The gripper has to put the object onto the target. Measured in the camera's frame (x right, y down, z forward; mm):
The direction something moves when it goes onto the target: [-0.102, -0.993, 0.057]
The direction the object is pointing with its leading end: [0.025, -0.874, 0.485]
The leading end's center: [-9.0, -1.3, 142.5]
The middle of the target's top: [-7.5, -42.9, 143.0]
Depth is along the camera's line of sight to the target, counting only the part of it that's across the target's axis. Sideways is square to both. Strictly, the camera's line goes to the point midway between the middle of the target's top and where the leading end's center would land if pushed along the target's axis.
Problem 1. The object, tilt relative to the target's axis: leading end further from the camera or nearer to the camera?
Further
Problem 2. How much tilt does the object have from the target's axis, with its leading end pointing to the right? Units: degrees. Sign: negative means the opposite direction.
8
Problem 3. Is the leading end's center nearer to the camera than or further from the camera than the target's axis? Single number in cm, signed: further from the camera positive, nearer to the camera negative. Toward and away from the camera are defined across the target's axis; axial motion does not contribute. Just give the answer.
0.21
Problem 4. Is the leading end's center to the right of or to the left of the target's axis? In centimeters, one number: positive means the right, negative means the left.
-0.56
